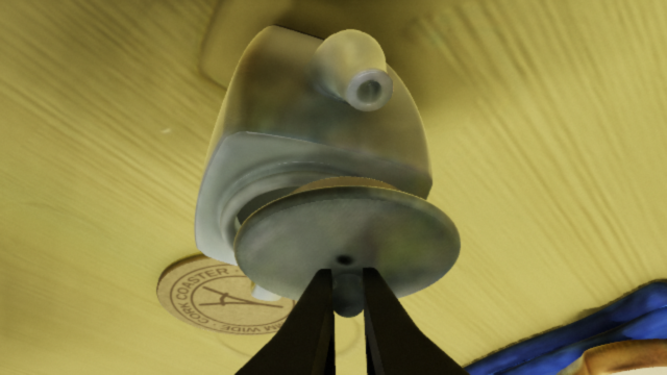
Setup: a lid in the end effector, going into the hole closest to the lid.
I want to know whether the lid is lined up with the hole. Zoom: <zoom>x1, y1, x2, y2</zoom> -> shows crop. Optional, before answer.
<zoom>170, 15, 530, 375</zoom>
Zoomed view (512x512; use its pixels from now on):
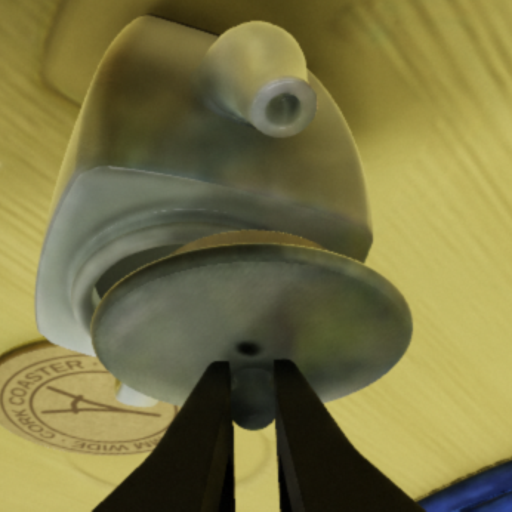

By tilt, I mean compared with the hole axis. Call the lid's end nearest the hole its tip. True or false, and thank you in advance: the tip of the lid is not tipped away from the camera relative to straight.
True

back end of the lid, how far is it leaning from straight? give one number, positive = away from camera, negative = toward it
+5°

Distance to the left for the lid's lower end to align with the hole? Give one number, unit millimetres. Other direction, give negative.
10.8

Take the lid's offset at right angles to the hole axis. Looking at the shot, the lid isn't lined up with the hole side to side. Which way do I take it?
Left

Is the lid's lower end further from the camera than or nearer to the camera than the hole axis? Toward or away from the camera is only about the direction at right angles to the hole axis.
nearer

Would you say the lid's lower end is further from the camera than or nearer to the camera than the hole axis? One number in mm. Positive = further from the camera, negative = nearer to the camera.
-11.4

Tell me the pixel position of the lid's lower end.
[249, 289]

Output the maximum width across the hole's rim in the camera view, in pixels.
207 px

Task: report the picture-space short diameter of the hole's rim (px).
122 px

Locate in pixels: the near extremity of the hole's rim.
[189, 245]

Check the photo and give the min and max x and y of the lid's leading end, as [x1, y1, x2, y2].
[150, 227, 348, 337]

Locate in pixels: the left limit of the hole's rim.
[89, 314]

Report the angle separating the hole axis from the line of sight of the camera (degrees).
54 degrees

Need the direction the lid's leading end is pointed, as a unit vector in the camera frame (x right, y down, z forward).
[-0.01, -0.80, 0.60]

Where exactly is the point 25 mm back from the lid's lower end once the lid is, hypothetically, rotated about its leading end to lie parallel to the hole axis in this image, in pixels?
[254, 411]

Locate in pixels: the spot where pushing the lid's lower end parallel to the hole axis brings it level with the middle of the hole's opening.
[249, 277]

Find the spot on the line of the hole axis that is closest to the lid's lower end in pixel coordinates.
[192, 325]
